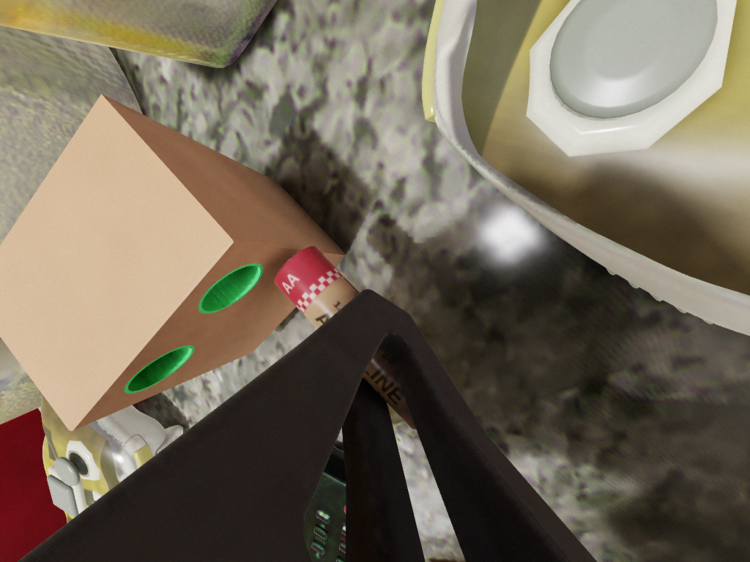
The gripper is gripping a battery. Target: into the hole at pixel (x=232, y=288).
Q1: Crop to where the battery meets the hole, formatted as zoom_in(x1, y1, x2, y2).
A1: zoom_in(160, 140, 470, 450)
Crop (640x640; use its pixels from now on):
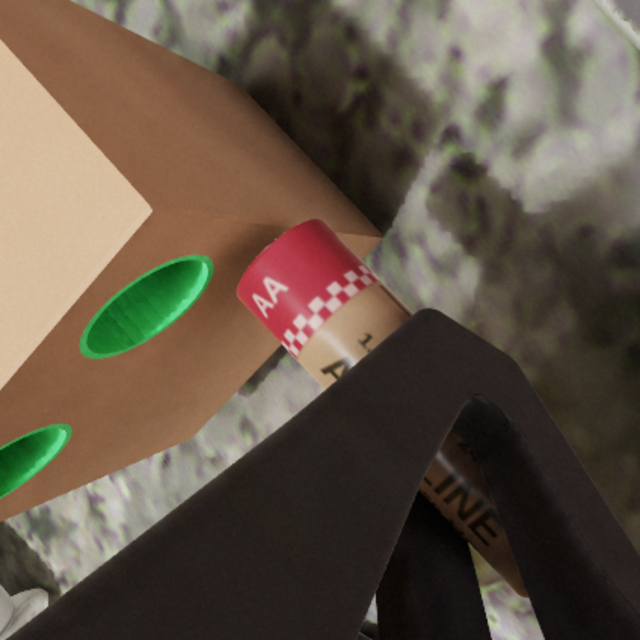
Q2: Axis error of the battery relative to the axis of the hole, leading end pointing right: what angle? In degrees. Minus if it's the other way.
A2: -1
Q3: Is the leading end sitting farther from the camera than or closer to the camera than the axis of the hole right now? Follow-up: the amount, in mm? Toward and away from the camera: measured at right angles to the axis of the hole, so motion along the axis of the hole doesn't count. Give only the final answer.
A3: Farther, 2 mm
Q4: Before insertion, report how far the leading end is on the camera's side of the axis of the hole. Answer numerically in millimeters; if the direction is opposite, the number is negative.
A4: -2
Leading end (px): (274, 251)
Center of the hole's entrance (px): (150, 307)
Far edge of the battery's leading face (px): (281, 267)
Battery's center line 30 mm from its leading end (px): (441, 425)
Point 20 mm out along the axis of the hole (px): (261, 433)
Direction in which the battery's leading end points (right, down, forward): [-0.70, -0.71, 0.10]
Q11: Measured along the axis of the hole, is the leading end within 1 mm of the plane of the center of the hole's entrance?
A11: No
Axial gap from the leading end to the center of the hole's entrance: 4 mm
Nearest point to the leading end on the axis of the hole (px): (170, 329)
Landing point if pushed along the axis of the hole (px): (255, 231)
